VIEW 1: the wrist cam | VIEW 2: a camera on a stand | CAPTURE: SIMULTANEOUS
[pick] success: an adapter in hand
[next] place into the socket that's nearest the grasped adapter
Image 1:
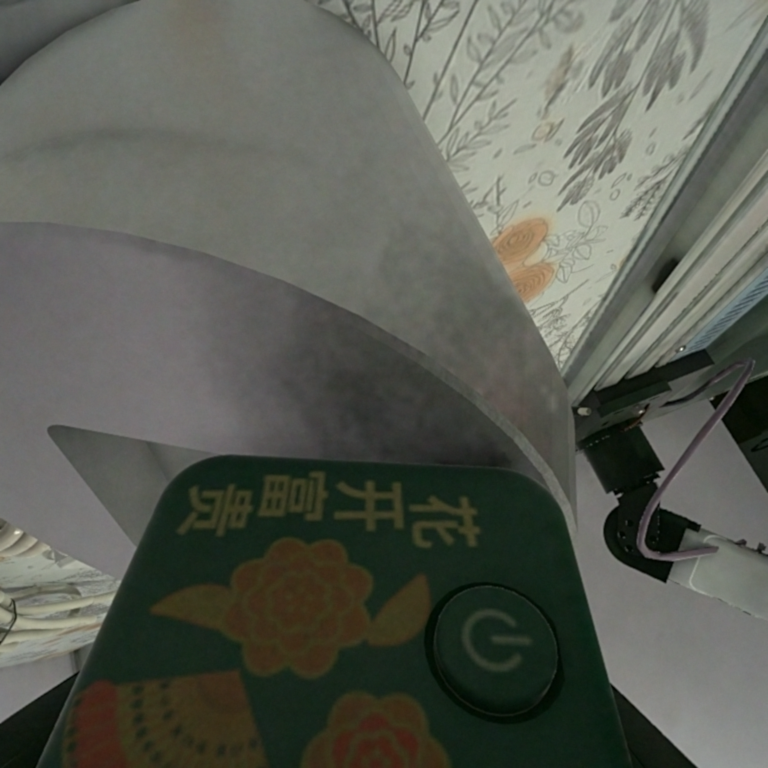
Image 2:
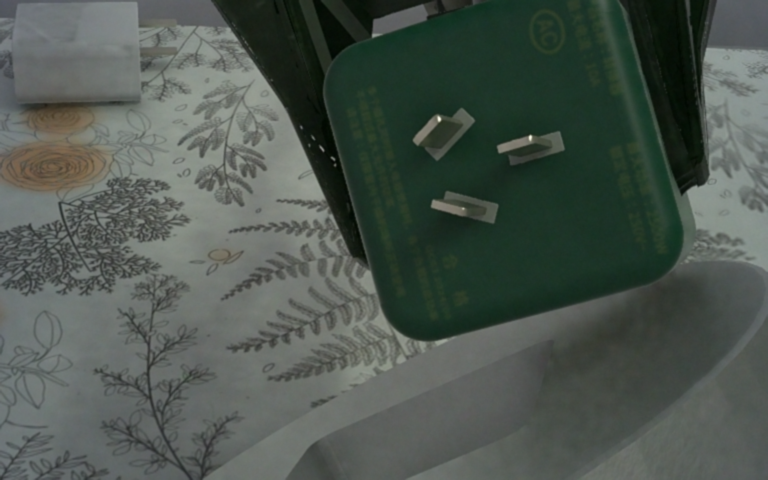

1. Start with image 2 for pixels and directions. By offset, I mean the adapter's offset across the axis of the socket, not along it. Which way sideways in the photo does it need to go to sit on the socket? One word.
left
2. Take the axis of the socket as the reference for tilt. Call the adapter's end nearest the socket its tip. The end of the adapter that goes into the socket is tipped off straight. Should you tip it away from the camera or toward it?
away
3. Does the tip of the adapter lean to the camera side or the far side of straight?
It leans to the camera side, by 7.9°.
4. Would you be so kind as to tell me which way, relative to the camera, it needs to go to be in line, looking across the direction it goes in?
Toward the camera
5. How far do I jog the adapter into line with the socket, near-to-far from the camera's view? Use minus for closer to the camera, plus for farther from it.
-8 mm
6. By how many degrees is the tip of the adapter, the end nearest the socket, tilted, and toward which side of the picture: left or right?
11.3° to the left
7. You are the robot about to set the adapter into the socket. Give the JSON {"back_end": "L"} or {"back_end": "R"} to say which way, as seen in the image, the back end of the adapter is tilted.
{"back_end": "R"}
